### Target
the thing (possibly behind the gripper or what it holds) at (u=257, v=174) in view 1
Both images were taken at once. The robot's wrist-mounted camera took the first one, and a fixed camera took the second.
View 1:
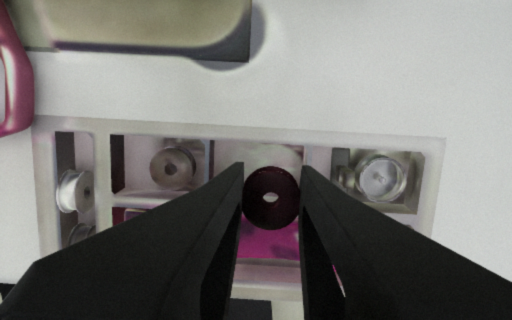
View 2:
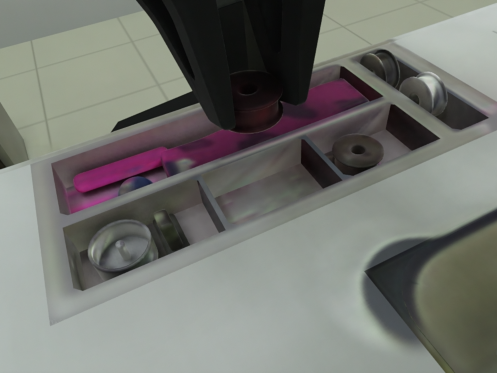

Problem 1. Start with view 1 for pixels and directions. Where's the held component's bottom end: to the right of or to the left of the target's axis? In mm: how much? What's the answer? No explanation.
5.6 mm right
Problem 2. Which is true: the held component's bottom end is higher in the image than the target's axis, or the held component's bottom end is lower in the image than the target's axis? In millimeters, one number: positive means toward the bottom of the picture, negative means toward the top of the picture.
-0.2
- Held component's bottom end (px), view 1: [270, 194]
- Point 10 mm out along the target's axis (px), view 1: [256, 179]
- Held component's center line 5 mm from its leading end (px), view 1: [270, 198]
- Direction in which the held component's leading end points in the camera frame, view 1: [0.03, -0.18, 0.98]
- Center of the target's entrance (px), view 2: [269, 177]
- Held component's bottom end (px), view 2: [249, 112]
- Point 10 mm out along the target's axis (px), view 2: [268, 157]
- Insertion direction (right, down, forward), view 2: [0.08, 0.69, 0.72]
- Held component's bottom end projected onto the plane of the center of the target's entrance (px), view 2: [256, 183]
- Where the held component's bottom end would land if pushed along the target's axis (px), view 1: [269, 174]
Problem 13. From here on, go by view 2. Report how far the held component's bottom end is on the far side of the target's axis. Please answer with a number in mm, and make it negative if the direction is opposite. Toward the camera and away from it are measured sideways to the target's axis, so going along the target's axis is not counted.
-2.7
